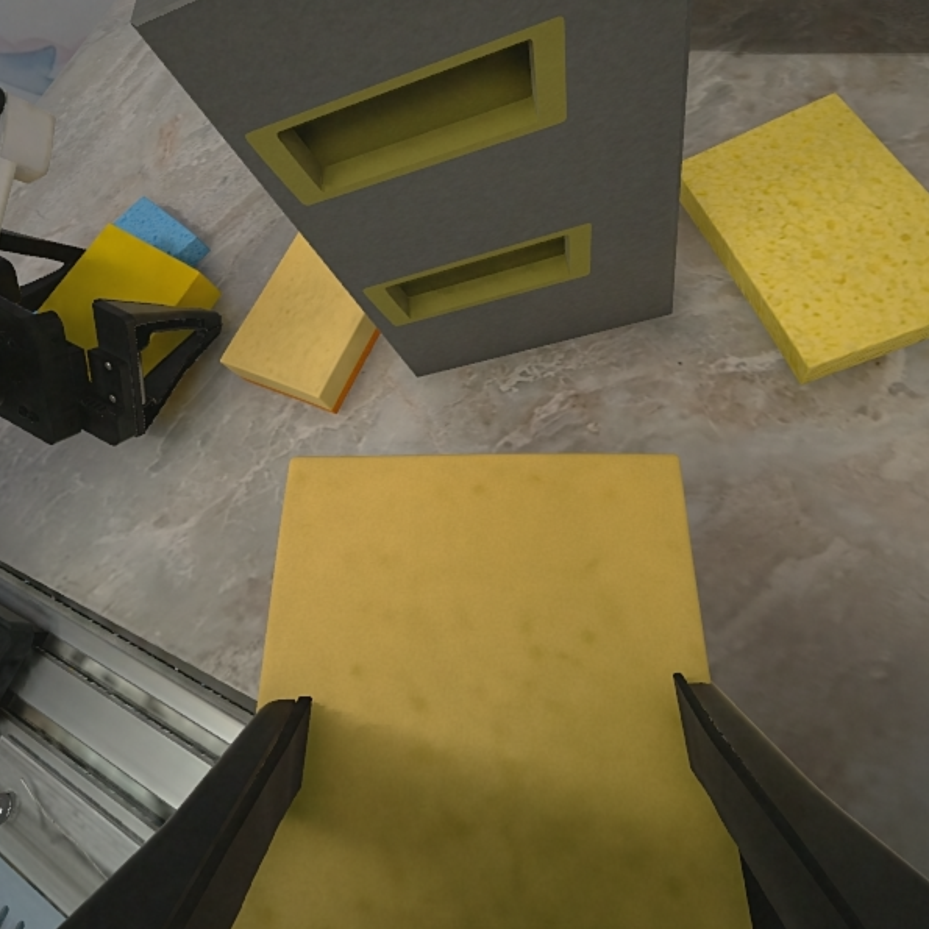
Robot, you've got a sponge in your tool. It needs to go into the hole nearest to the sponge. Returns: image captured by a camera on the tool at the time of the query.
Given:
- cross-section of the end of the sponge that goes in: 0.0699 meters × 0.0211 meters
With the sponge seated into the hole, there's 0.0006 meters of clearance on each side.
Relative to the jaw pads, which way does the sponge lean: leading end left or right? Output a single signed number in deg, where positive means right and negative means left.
2

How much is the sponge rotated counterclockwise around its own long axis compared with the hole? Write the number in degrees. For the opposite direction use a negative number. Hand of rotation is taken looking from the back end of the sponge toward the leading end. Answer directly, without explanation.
-16

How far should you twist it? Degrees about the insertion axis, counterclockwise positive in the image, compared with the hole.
+16

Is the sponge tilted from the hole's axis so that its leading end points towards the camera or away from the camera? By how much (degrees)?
away, 1 degree

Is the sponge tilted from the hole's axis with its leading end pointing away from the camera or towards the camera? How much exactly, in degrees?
away, 1 degree

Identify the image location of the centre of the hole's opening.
(413, 125)

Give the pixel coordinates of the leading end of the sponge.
(483, 473)

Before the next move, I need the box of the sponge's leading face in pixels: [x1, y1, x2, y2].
[297, 449, 673, 492]

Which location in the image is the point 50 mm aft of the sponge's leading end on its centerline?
(488, 771)

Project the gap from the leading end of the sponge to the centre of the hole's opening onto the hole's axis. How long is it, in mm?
102.7 mm

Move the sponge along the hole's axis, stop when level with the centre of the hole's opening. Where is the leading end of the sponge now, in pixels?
(441, 124)
